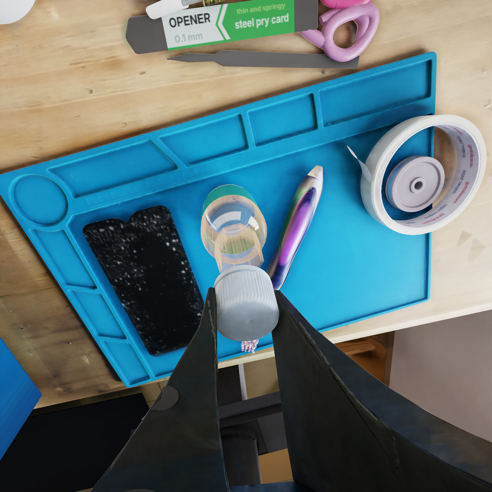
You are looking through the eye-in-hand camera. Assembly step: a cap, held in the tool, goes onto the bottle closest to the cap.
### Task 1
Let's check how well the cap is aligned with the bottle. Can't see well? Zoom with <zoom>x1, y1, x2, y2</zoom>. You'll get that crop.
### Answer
<zoom>150, 220, 310, 380</zoom>
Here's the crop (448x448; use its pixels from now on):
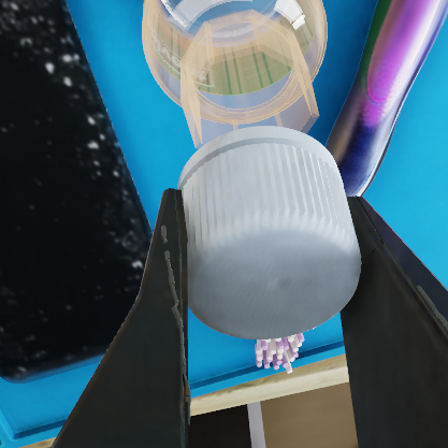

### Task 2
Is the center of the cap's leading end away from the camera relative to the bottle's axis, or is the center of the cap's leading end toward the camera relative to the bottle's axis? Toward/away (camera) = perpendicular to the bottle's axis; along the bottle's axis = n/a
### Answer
away

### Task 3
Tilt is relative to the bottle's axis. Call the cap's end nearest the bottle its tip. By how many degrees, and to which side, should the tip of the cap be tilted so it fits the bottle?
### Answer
2° to the left

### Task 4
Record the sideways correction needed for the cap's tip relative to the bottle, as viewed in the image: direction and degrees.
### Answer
Left, 2°

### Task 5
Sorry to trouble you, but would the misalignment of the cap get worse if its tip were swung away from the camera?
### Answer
No

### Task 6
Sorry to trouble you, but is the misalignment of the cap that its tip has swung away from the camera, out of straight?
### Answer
No

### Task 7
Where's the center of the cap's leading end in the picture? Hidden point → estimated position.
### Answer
[259, 189]

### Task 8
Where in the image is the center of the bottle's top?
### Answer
[251, 109]

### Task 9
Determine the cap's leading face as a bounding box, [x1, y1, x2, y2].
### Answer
[176, 125, 339, 247]

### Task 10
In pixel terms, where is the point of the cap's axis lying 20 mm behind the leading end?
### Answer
[270, 270]

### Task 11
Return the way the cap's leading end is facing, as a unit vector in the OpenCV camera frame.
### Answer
[-0.11, -0.56, 0.82]

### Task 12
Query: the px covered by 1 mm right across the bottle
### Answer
5.3

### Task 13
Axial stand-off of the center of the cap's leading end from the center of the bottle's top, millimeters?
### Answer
4.0 mm

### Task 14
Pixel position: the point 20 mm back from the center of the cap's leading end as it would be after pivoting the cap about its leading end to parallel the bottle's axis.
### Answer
[271, 253]
